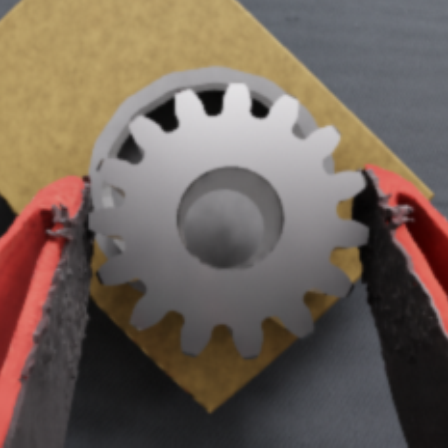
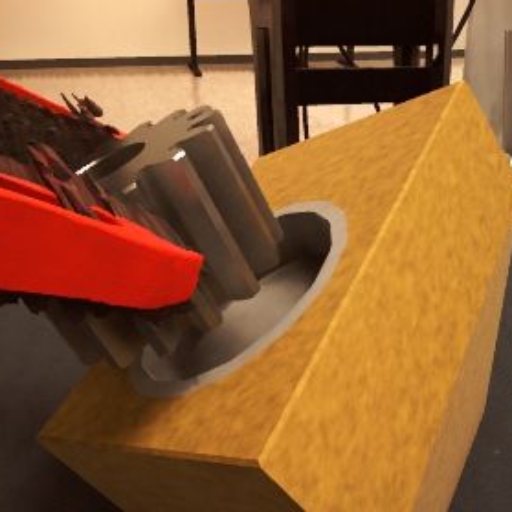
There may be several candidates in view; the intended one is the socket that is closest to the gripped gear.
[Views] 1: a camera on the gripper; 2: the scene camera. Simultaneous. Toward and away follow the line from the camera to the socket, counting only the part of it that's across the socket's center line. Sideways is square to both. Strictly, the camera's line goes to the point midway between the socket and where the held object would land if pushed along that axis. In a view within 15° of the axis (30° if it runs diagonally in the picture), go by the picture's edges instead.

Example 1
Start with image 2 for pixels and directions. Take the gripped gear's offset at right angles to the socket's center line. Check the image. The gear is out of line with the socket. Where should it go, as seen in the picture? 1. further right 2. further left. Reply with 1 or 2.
1

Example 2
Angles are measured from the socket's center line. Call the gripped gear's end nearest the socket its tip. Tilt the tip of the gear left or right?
Right

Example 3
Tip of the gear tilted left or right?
Left

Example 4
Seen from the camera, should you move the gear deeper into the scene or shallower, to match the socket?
Deeper

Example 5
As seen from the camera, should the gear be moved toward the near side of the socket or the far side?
far

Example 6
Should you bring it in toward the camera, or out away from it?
Out away from it
